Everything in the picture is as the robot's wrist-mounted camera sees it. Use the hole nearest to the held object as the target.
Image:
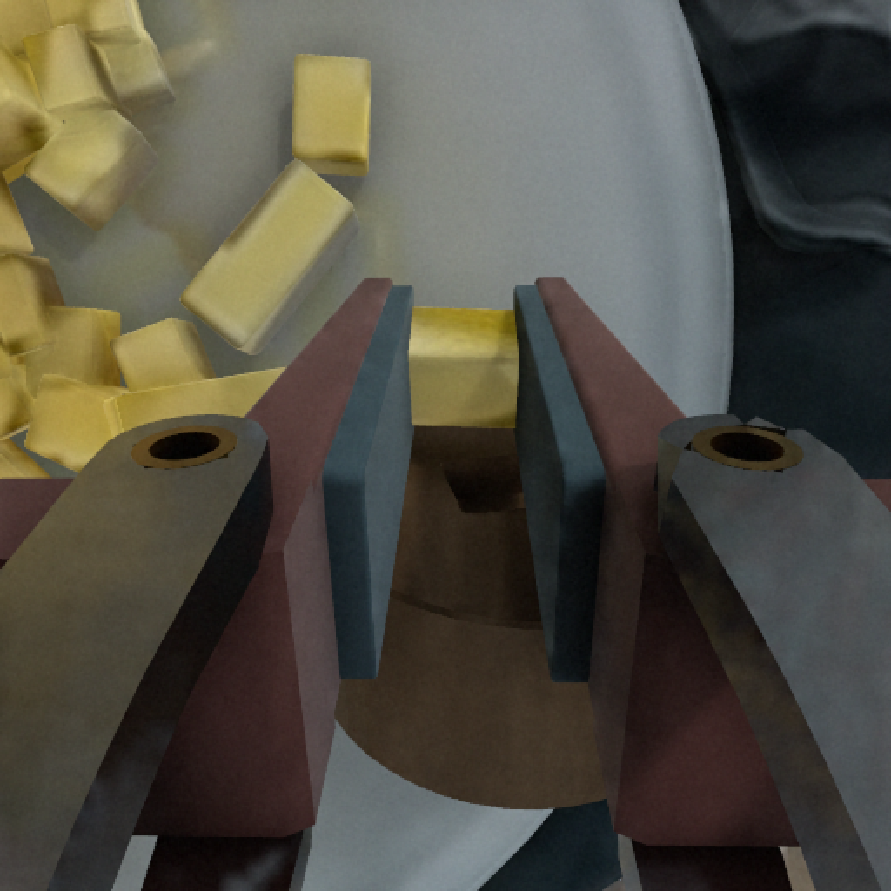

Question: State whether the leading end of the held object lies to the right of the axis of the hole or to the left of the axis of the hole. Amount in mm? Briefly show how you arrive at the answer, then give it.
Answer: Leading end at (456, 400), hole at (521, 479)
Gap along the axis ≈ 9.8 mm
Pushed straight in, it lands at (454, 459)
Its miss has a component of 68.0 px left
Scale that way ≈ 6.78 px/mm
Offset = 68.0 / 6.78 = 10.0 mm
So: 10.0 mm left

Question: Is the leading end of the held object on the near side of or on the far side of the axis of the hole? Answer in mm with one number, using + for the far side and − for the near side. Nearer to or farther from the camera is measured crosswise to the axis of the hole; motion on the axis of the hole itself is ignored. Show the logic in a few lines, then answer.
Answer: Leading end at (456, 400), hole at (521, 479)
Gap along the axis ≈ 9.8 mm
Pushed straight in, it lands at (454, 459)
Its miss has a component of 15.9 px to the far side
Scale that way ≈ 3.36 px/mm
Offset = 15.9 / 3.36 = 4.7 mm
So: 4.7

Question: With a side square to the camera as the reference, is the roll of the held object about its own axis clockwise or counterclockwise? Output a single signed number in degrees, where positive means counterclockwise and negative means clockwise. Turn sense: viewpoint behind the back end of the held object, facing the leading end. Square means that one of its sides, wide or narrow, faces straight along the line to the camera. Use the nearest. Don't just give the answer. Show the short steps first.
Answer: Across its leading end, its midline runs from (388, 398) to (524, 402)
Square to the camera, that would run from (388, 397) to (524, 403)
So it's rolled about 1° counterclockwise
So: 1

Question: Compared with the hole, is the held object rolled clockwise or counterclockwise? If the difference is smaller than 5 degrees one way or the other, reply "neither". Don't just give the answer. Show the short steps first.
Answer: Across its leading end, its midline runs from (388, 398) to (524, 402)
Matched to the hole, that would run from (389, 409) to (520, 392)
So it's rolled about 15° clockwise
So: clockwise

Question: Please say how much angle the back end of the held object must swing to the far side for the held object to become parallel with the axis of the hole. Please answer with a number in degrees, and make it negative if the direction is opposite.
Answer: 12

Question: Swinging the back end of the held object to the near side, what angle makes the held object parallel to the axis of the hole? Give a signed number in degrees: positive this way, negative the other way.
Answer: -12
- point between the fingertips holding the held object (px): (463, 354)
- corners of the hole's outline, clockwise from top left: (438, 462), (570, 448), (610, 497), (464, 515)
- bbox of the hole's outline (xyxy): [438, 448, 610, 515]
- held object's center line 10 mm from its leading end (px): (458, 341)
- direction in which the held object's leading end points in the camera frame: [-0.03, 0.77, 0.64]
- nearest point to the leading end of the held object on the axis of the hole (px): (526, 418)
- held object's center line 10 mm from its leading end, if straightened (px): (458, 335)
